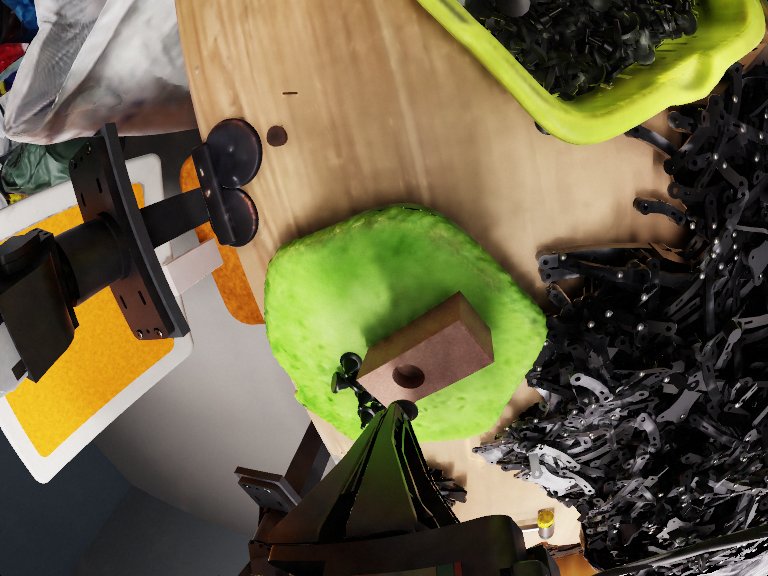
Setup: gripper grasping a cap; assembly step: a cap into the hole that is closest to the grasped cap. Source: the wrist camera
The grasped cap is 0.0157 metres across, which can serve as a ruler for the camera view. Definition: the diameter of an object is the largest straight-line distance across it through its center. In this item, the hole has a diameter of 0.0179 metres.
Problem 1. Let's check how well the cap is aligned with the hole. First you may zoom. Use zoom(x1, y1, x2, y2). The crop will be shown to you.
zoom(340, 340, 450, 450)
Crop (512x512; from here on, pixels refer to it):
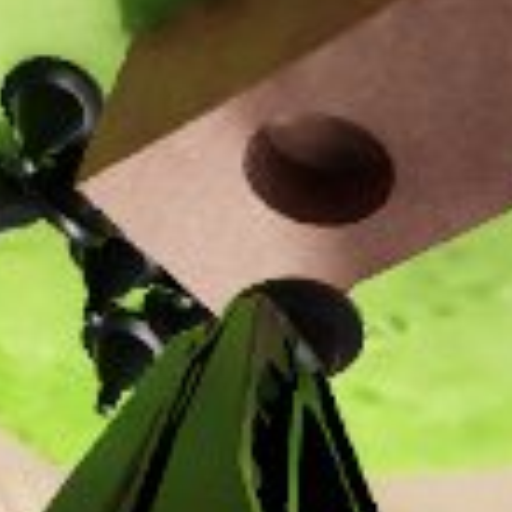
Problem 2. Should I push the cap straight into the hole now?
No. Tilt the cap's tail end 9° to the left and 2° further from the camera, pivoting on its leading end. Shift the cap 3.6 mm nearer to the camera. Then push it straight in.
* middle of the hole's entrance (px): (318, 171)
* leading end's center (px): (291, 321)
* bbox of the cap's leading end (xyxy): [218, 270, 364, 369]
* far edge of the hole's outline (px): (306, 225)
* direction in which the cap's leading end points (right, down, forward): [0.05, -0.44, 0.90]
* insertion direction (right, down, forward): [0.20, -0.44, 0.87]
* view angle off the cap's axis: 47°
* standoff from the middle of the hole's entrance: 20.7 mm
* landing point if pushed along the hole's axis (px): (319, 194)
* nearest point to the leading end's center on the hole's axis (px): (290, 298)
